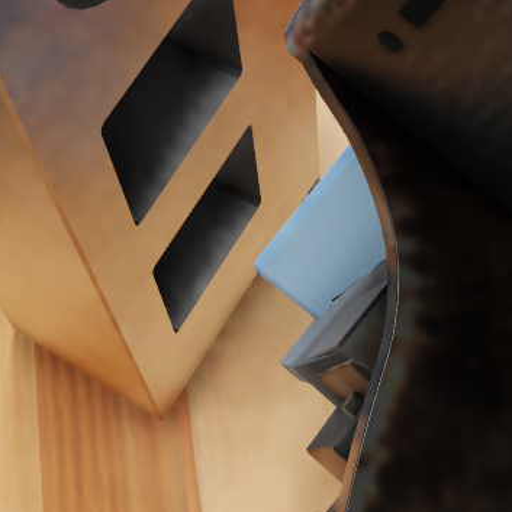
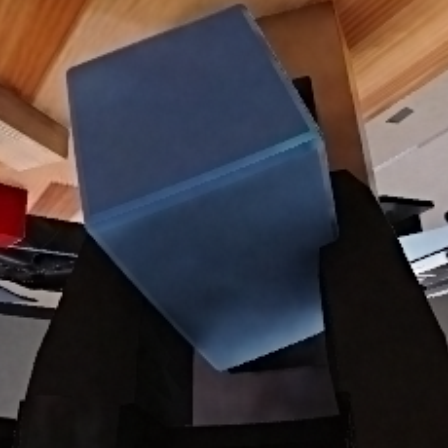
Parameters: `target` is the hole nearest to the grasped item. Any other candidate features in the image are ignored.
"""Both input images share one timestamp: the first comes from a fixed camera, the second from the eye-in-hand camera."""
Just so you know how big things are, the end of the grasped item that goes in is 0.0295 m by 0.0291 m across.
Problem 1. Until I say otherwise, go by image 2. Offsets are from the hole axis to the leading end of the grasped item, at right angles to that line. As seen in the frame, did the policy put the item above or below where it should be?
Above

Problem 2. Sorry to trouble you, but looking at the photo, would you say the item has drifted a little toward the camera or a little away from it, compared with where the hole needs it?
toward

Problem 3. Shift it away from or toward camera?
Away

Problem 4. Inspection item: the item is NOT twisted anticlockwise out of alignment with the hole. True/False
False

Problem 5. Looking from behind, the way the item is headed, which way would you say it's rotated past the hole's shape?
Counterclockwise.

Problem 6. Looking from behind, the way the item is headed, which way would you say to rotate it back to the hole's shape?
Clockwise.

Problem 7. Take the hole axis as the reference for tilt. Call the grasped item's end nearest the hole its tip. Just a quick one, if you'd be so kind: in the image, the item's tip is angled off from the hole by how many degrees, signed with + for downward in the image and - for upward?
+15°

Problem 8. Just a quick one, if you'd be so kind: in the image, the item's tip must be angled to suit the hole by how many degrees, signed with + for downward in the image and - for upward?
-15°

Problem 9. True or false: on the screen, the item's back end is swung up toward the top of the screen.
True
